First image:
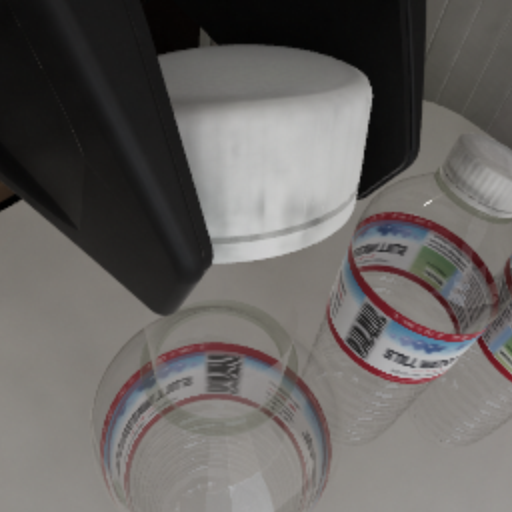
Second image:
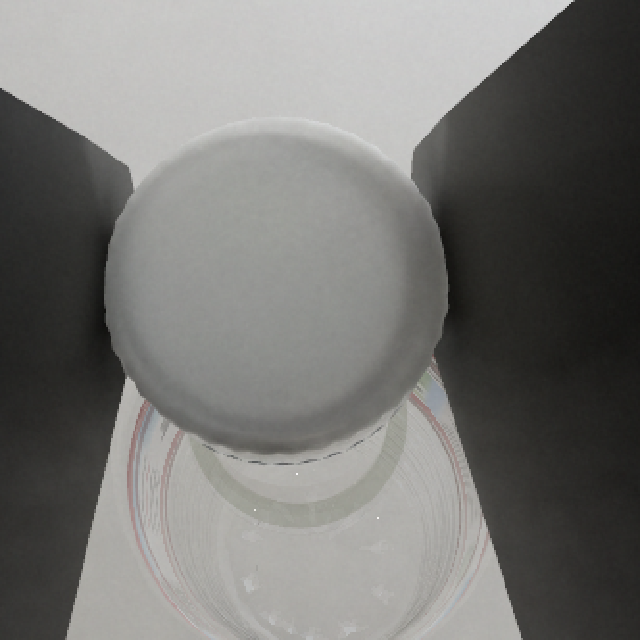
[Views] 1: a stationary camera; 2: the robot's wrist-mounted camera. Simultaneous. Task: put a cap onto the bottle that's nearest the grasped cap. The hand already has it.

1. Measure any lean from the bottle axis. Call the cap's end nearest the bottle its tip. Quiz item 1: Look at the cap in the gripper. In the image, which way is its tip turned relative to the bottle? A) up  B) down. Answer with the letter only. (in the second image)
A
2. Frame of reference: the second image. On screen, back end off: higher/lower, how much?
Lower, 8.4°
